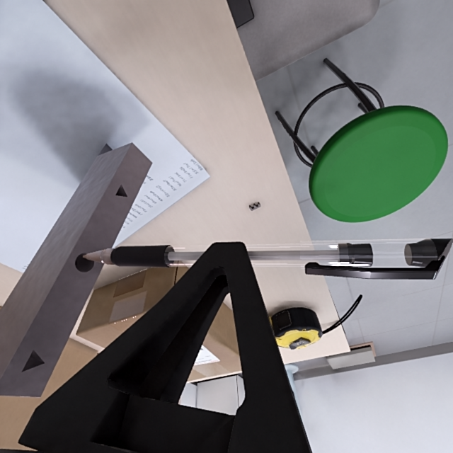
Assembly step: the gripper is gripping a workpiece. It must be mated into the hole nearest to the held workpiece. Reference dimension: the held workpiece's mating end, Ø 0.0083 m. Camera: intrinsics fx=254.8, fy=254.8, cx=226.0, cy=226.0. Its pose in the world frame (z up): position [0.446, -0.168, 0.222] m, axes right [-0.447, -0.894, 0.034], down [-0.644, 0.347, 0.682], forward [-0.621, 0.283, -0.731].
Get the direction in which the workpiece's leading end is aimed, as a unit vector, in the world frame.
[0.21, 0.95, -0.23]
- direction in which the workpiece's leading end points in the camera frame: [-0.95, 0.04, 0.31]
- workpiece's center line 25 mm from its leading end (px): [121, 256]

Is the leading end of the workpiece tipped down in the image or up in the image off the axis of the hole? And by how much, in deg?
1.4° up

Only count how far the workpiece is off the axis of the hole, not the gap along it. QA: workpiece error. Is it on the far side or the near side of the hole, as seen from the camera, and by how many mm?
Near side, 7.1 mm
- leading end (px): [83, 256]

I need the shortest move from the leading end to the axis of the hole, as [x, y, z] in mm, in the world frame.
[-7.7, -0.5, -1.3]

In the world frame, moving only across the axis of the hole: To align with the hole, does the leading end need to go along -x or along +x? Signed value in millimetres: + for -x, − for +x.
7.7
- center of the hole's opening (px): [85, 262]

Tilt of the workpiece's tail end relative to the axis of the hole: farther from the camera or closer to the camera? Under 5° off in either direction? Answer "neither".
farther

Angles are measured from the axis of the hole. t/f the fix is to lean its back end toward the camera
true
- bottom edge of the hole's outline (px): [84, 272]
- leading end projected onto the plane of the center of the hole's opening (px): [72, 257]
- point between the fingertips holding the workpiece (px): [232, 251]
